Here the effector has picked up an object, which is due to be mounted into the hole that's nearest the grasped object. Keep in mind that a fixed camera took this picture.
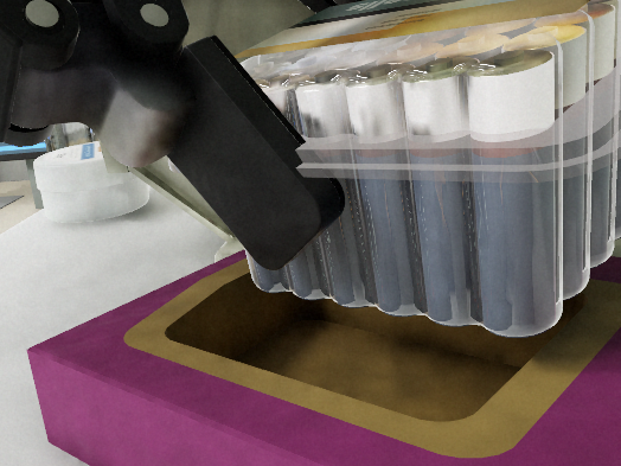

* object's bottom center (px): (430,244)
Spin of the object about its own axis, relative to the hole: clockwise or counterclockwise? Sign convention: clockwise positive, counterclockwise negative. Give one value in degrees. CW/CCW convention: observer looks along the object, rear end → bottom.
1
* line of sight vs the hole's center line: 67°
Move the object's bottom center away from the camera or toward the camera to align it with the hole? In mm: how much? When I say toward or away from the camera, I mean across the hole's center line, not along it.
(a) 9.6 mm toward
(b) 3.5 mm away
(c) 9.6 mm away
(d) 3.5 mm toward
a
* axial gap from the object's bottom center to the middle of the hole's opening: 10.7 mm
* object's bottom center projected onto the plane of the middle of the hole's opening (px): (428,293)
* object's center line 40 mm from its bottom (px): (408,39)
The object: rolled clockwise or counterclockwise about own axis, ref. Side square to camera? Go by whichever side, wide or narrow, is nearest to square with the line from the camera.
clockwise
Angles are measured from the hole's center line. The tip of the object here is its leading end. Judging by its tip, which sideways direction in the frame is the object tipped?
Right
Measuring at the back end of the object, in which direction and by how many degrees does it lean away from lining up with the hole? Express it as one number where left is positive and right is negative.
+7°
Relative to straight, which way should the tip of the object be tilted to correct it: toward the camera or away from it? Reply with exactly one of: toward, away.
toward
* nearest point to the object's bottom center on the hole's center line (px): (355,262)
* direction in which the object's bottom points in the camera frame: [0.28, 0.83, 0.49]
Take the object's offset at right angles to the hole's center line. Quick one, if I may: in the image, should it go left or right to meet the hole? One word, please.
left
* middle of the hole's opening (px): (355,311)
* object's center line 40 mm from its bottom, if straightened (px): (437,30)
